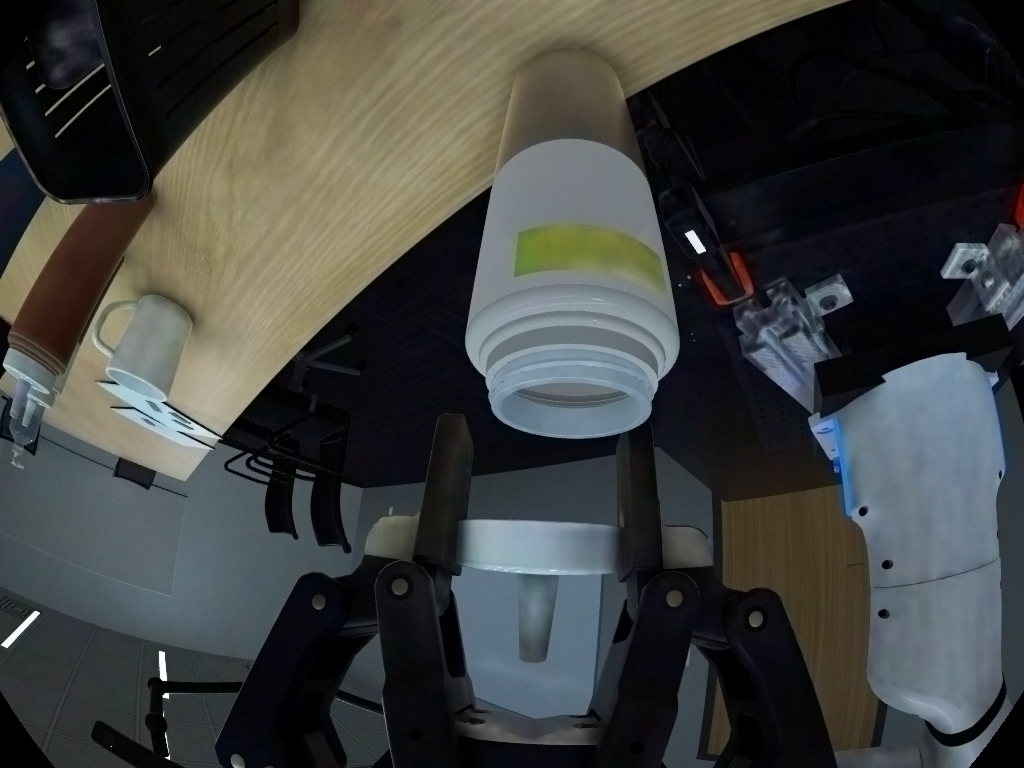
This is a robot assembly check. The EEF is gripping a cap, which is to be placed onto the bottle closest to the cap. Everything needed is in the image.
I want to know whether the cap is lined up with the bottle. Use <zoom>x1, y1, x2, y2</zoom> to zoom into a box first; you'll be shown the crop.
<zoom>360, 310, 770, 720</zoom>
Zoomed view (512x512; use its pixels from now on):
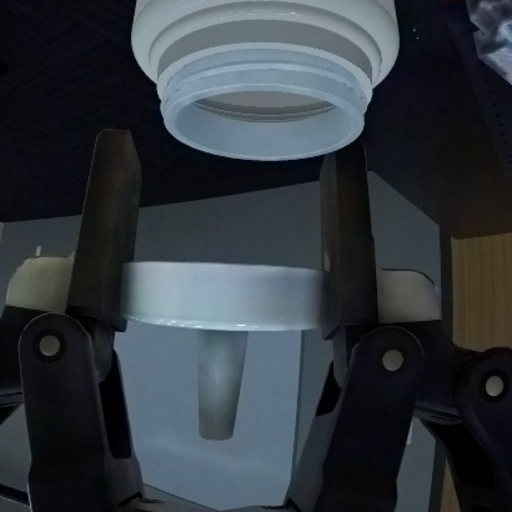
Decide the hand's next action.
Tilt the cap's tail end 2 deg towards the camera, pivoting on its leading end. Shift the cap 0.006 m right and 0.020 m towards the camera. Then push it straight on.
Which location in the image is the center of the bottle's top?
x=263, y=130
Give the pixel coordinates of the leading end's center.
x=225, y=270
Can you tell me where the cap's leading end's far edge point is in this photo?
x=227, y=276
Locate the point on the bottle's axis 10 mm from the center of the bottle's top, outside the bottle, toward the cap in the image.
x=261, y=187
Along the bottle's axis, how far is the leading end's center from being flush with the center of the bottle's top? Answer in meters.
0.022 m
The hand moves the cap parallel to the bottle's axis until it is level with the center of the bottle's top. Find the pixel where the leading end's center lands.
x=232, y=165
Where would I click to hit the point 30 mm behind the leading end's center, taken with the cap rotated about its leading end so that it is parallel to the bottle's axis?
x=214, y=421
